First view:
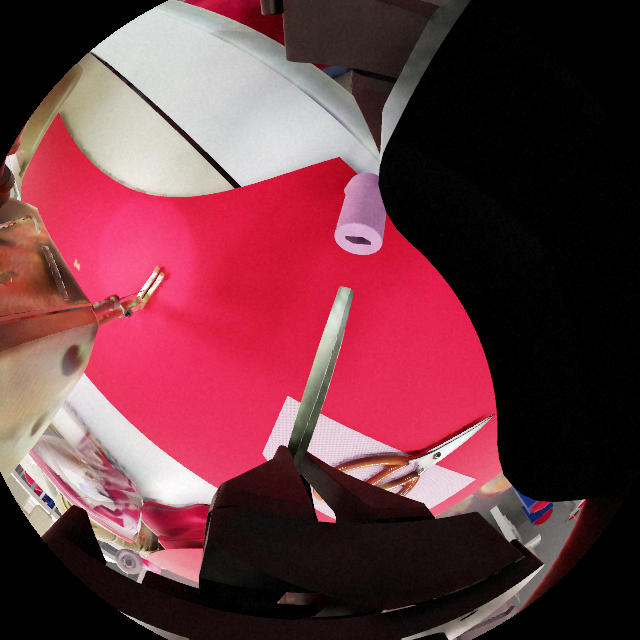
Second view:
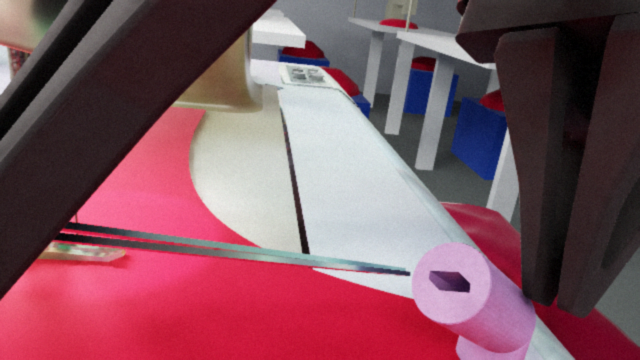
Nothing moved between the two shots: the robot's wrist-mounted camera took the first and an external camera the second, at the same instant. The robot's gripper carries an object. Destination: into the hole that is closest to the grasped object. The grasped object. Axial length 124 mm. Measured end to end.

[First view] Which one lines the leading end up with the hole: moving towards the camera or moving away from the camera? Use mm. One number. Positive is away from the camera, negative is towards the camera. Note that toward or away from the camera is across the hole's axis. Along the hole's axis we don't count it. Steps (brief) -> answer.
The first view: leading end at (347, 288), hole at (358, 240)
The second view: leading end at (400, 271), hole at (448, 281)
Let g be the gap along the axis, d the offset away from the first view's camera, and s the offset to the right in the first view
s ≈ -0.1 mm
In the first view it looks 21.5 mm out along the axis: 0.77 g + 0.63 d = 21.5
In the second view it looks 4.9 mm across the axis (down is positive): 0.96 d - 0.27 s = 4.9
Solving: g = 23.8 mm, d = 5.1 mm
Answer: -5.1
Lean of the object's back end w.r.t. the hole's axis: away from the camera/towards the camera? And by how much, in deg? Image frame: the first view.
15° away
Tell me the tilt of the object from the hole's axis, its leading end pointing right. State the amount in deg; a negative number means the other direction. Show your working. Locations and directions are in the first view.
Leading end at (347, 288)
50 mm back along its center line: (314, 396)
If it were straight, that would be at (320, 401)
The difference has a component of 7.5 px left
At about 2.43 px/mm, that's 7.5 / 2.43 = 3.1 mm
Its back end leans asin(3.1 / 50) = 4° that way, so its leading end points right
Answer: +4
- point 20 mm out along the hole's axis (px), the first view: (350, 275)
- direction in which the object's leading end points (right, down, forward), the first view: [0.29, -0.95, 0.07]
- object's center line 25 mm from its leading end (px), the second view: (325, 263)
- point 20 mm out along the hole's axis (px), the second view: (415, 257)
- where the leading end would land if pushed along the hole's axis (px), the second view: (442, 298)
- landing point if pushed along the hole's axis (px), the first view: (356, 246)
